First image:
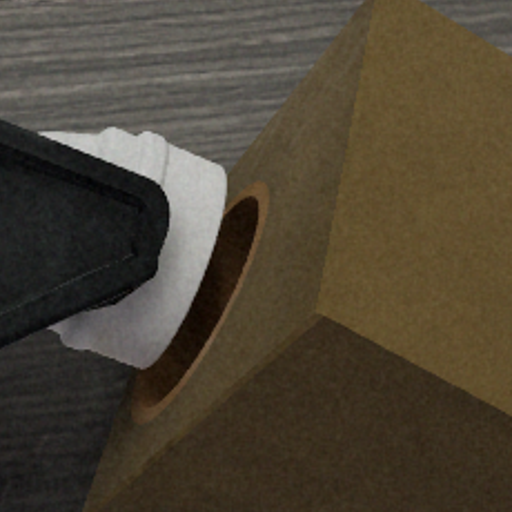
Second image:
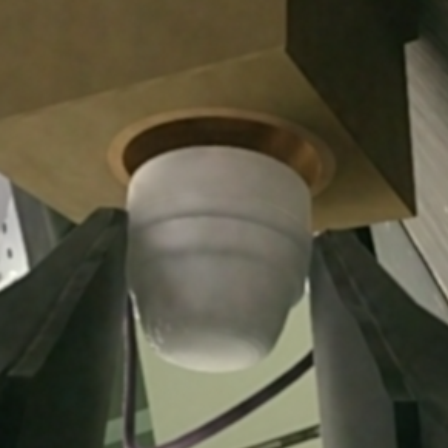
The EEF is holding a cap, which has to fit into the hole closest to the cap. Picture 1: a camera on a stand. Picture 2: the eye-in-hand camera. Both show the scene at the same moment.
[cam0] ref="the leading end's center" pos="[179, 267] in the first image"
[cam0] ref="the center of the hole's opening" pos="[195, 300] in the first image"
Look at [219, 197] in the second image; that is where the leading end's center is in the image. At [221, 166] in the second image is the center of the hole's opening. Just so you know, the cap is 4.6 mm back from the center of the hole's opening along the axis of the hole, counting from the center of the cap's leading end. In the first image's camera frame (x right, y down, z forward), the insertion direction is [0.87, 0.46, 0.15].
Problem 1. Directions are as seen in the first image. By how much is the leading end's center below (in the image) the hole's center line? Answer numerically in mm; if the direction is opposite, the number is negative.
-3
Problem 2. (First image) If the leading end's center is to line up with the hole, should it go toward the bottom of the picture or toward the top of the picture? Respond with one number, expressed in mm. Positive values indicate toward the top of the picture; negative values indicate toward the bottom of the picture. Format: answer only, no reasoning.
-3
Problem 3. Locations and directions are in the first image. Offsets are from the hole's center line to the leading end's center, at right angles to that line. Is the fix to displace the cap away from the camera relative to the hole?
No
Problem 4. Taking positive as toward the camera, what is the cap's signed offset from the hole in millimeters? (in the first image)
-1 mm
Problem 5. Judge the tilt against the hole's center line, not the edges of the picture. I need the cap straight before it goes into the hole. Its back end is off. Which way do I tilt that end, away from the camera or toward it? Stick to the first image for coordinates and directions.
Away from the camera.
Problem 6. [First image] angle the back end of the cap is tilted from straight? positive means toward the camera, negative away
+2°
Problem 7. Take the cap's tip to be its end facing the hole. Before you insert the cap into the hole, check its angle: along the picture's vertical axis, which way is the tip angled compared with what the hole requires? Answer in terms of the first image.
Up
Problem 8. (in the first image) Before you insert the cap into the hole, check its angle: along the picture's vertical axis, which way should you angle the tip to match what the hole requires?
Down
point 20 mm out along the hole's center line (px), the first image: [82, 240]
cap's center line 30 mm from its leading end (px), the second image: [209, 353]
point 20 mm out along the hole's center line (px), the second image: [215, 269]
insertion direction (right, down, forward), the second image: [0.06, -0.86, 0.51]
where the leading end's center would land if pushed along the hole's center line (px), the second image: [220, 175]
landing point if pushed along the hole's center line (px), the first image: [205, 280]
